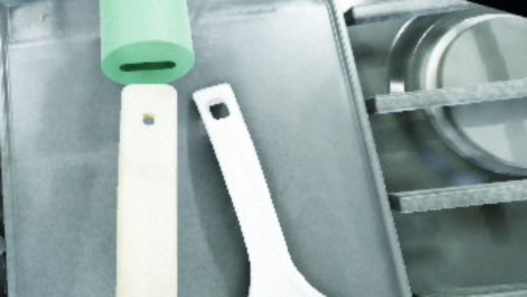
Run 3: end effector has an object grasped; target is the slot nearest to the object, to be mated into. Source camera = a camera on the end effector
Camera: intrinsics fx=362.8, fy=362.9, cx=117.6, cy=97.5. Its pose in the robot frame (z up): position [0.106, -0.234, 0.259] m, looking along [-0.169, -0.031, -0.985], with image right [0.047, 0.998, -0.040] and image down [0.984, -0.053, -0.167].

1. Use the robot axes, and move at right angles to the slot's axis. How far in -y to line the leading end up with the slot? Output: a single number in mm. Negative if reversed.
0
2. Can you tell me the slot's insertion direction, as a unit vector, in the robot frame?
[-0.97, 0.00, -0.26]
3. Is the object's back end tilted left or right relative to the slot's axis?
Left
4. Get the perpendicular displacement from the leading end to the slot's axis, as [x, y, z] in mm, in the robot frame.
[0.0, 0.0, -0.1]
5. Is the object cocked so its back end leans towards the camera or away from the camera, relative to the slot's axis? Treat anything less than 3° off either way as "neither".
neither
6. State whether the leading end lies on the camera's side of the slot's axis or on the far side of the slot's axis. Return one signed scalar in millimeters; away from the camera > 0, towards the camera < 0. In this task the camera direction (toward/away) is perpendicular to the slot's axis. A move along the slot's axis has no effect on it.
0
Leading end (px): (149, 86)
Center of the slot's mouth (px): (147, 66)
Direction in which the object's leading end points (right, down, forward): [0.04, -0.92, 0.40]
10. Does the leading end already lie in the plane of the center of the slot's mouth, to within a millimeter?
No
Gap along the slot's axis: 11 mm
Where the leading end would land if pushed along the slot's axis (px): (147, 66)
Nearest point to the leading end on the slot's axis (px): (149, 86)
